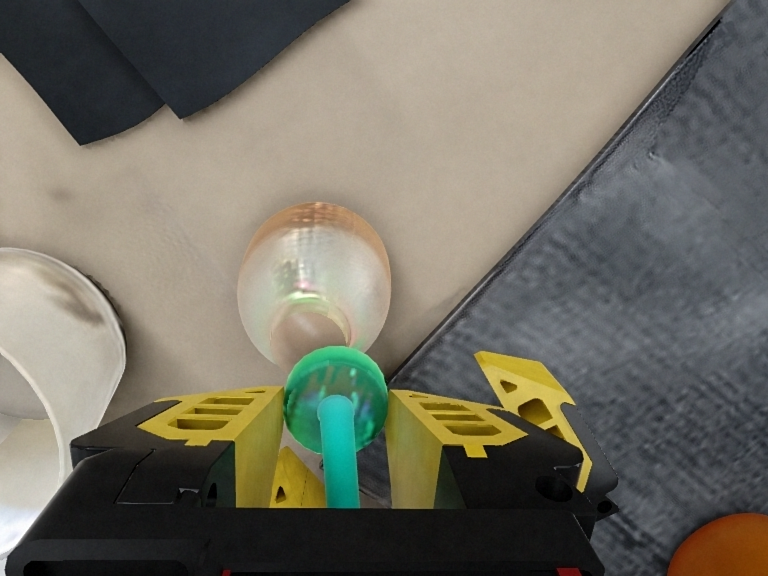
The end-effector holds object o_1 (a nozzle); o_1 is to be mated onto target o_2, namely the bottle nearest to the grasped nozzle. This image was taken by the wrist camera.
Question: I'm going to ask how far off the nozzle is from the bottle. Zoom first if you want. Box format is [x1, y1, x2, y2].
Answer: [170, 266, 480, 576]
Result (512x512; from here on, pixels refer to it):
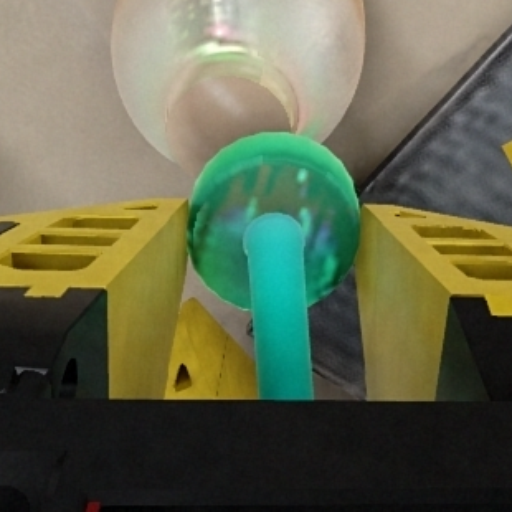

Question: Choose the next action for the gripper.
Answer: Tilt the nozzle's tail end 5 degrees further from the camera, pivoting on its leading end. Shift the nozzle 9 mm to the left and 12 mm nearer to the camera. Then slide it straight on.

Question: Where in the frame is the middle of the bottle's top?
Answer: [229, 133]

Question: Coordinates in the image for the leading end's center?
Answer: [274, 208]

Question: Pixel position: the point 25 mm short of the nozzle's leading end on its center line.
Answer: [274, 276]

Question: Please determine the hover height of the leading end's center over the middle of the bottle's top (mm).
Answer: 9

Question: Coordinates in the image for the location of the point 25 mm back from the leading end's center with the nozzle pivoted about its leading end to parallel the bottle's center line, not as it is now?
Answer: [275, 289]

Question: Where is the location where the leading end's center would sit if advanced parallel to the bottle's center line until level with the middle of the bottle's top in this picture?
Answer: [274, 186]
